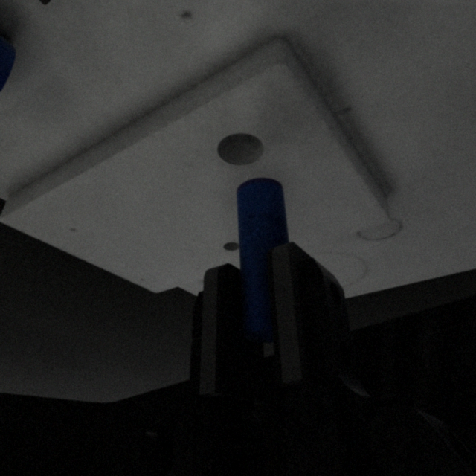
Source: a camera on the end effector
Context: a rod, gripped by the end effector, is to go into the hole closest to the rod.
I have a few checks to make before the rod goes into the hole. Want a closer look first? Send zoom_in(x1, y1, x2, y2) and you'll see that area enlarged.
zoom_in(80, 130, 360, 410)
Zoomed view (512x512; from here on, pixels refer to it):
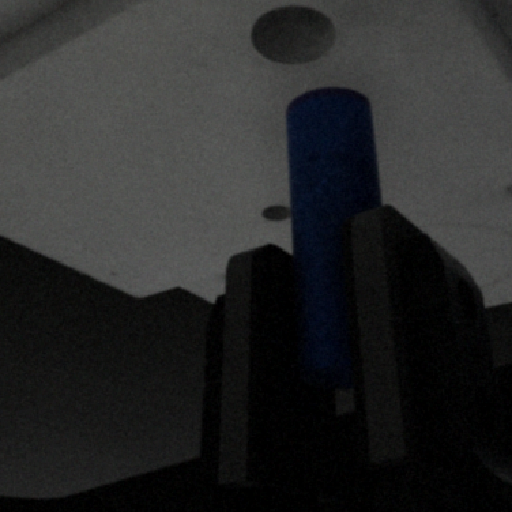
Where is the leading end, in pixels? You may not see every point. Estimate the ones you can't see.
(328, 109)
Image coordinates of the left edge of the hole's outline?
(250, 38)
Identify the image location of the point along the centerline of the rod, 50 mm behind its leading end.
(348, 368)
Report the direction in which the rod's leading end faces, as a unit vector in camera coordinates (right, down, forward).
[-0.04, -0.87, 0.49]
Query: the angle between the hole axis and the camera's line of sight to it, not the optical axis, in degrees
48°
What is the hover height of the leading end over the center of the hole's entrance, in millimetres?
18 mm
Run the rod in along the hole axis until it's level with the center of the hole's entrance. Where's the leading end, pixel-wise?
(325, 35)
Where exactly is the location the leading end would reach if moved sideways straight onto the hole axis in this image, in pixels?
(294, 110)
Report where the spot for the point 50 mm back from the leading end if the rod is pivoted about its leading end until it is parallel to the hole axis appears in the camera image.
(338, 367)
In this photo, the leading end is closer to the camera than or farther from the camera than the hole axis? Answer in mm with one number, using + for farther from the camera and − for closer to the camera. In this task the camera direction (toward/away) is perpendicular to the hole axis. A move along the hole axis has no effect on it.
0
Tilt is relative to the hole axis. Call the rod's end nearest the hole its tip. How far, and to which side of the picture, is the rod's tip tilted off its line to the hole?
2° to the left
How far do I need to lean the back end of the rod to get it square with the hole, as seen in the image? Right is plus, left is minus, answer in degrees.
-2°
